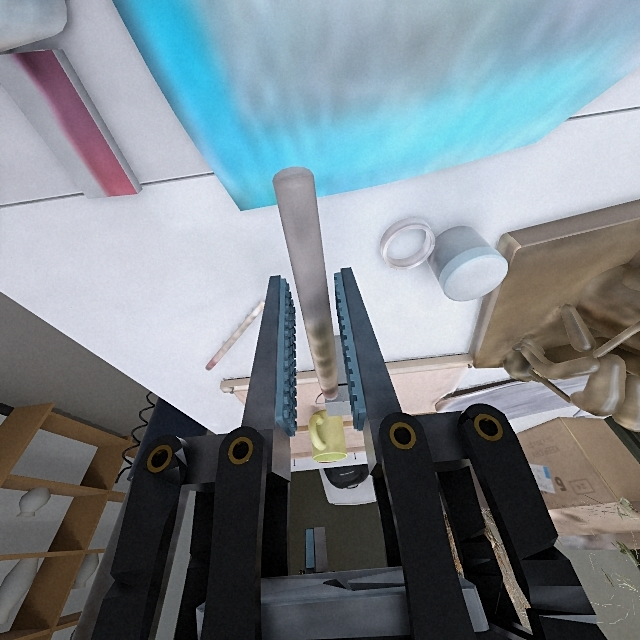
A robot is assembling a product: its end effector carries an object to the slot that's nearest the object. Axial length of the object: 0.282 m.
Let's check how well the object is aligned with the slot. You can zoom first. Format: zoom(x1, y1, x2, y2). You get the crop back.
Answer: zoom(270, 320, 400, 450)
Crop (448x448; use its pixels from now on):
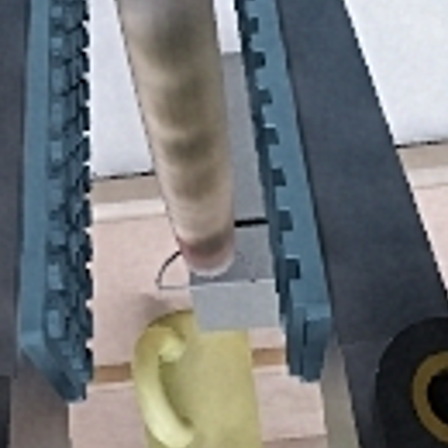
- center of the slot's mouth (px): (258, 221)
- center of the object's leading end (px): (208, 285)
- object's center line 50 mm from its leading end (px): (201, 251)
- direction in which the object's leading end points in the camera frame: [0.08, 0.50, 0.86]
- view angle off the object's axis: 12°
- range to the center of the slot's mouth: 33.6 cm
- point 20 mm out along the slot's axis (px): (257, 196)
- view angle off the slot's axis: 26°
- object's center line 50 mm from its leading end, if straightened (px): (197, 222)
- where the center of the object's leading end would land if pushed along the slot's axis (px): (208, 286)
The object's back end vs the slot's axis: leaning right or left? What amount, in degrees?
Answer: right, 1°
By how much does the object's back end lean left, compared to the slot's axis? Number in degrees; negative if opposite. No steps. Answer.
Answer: -1
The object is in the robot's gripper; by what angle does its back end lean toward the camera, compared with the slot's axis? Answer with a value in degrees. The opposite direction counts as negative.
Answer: 11
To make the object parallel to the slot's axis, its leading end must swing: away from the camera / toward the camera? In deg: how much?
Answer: toward, 11°
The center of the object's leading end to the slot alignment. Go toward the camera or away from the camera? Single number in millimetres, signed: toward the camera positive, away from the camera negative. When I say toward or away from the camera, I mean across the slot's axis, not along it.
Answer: -23.5
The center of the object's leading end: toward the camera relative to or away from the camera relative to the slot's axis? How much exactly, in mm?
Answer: toward, 23.5 mm
